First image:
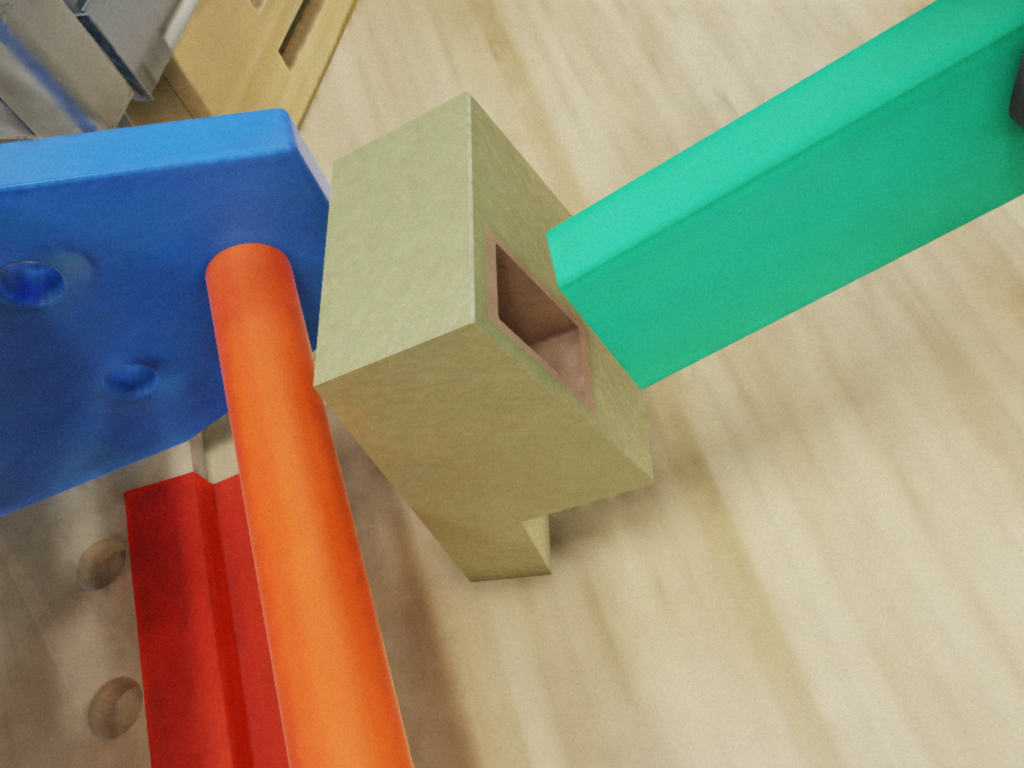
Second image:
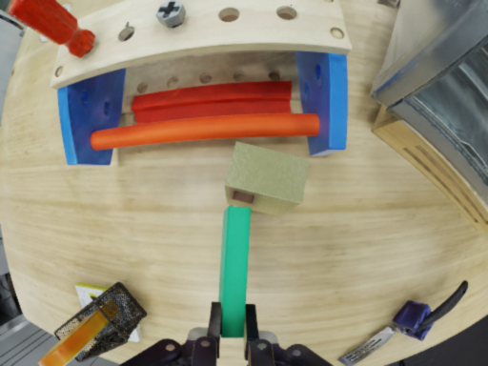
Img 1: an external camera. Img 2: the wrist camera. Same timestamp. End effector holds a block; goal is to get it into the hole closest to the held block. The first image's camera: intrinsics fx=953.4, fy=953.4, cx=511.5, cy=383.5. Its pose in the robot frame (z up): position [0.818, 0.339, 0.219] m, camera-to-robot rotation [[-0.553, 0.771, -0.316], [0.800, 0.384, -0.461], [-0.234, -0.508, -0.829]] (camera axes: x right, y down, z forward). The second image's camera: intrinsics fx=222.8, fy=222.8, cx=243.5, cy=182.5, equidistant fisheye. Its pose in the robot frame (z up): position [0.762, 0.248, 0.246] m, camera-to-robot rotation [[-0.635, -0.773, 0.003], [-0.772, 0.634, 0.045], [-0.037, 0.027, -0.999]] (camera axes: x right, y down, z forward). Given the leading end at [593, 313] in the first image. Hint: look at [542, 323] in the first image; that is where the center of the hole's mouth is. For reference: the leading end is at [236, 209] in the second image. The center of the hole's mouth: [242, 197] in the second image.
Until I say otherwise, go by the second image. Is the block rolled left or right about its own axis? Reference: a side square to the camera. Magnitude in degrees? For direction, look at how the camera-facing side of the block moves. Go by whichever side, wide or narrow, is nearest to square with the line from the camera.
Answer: Right, 9°
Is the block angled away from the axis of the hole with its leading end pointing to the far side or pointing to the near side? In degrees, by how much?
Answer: Near side, 1°
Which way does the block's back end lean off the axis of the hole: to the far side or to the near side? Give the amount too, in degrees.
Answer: Far side, 1°
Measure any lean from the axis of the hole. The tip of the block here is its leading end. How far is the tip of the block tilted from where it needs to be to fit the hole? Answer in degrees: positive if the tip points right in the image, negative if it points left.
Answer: -10°
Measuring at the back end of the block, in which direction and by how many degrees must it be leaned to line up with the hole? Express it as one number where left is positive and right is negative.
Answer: +10°
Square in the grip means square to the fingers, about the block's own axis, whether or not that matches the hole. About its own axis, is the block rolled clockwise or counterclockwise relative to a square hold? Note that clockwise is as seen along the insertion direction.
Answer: Clockwise
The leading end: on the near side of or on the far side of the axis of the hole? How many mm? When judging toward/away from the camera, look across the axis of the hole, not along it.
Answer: 0 mm
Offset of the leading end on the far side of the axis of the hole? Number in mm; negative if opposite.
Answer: 0
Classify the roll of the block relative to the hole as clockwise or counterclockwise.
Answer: Clockwise
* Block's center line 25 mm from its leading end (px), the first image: [728, 239]
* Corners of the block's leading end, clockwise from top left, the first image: [544, 231], [624, 335], [641, 391], [556, 287]
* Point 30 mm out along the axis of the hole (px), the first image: [703, 261]
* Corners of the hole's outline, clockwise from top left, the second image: [231, 189], [255, 195], [251, 203], [232, 198]
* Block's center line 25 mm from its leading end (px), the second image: [234, 244]
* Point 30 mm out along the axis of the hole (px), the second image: [232, 237]
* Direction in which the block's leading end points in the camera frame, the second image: [0.05, -0.96, 0.26]
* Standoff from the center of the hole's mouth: 10 mm
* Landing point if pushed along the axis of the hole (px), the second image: [239, 196]
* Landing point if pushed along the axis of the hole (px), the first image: [541, 333]
